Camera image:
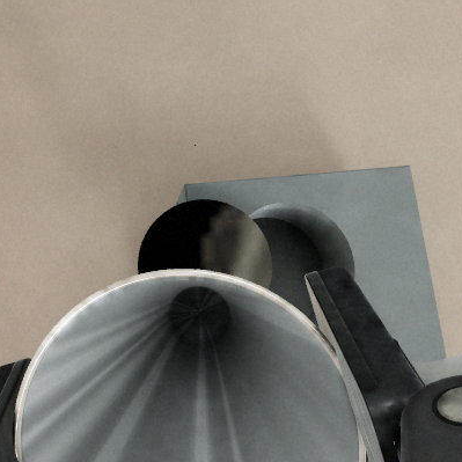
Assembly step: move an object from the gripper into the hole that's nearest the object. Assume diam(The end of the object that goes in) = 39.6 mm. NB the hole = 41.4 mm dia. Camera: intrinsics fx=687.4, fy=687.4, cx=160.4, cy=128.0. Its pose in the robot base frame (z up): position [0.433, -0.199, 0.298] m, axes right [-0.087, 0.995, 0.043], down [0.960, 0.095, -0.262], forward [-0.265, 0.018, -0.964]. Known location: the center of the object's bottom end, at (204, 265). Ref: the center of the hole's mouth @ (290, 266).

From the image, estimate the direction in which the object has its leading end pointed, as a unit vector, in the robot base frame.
[-0.28, 0.10, -0.96]

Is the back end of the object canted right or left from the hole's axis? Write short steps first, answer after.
Leading end at (204, 265)
50 mm back along its center line: (199, 311)
If it were straight, that would be at (227, 250)
The difference has a component of 27.6 px left
At about 4.43 px/mm, that's 27.6 / 4.43 = 6.2 mm
Its back end leans asin(6.2 / 50) = 7° that way, so its leading end points right
Answer: left

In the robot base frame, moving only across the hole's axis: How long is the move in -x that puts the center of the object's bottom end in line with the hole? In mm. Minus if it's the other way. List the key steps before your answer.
Move right ≈ 28.9 mm, along [-0.09, 1.00, 0.00]
Move down in the image ≈ -0.7 mm, along [1.00, 0.09, 0.00]
x: 28.9 × -0.09 + -0.7 × 1.0 = -3.3 mm
Answer: 3.3

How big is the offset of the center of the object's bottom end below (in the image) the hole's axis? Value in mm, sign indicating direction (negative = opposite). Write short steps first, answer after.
Leading end at (204, 265), hole at (290, 266)
Gap along the axis ≈ 14.2 mm
Pushed straight in, it lands at (199, 268)
Its miss has a component of 2.3 px down in the image
Scale that way ≈ 3.21 px/mm
Offset = 2.3 / 3.21 = 0.7 mm
Answer: 0.7

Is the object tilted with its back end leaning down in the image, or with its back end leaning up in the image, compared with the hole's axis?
down

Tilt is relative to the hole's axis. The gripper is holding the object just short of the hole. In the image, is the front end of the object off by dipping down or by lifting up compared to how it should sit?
up

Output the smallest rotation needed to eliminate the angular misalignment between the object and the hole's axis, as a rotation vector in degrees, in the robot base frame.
[-6, -16, 0]
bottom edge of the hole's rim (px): (293, 334)
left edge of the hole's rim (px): (225, 266)
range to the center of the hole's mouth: 22.7 cm
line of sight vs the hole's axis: 13°
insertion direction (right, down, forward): [-0.04, 0.26, 0.96]
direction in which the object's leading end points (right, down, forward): [0.08, -0.01, 1.00]
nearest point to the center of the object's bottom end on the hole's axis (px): (301, 263)
